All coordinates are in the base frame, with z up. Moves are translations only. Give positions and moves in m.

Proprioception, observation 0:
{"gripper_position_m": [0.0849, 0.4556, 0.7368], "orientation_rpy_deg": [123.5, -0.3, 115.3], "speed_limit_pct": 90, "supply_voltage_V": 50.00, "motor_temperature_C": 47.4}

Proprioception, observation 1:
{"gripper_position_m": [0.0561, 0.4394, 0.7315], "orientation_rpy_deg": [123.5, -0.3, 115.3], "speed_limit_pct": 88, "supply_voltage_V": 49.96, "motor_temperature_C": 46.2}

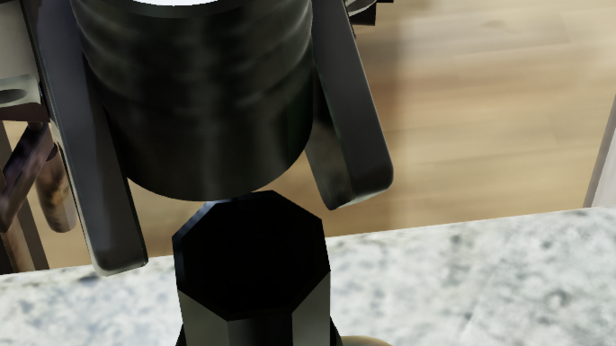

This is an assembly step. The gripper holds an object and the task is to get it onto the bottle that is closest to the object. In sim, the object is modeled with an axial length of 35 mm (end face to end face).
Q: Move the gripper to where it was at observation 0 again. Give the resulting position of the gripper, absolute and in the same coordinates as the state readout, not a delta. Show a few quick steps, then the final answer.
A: Now at [0.0561, 0.4394, 0.7315]
Move by [0.0288, 0.0162, 0.0053]
x: 0.0561 + 0.0288 = 0.0849
y: 0.4394 + 0.0162 = 0.4556
z: 0.7315 + 0.0053 = 0.7368
Answer: [0.0849, 0.4556, 0.7368]
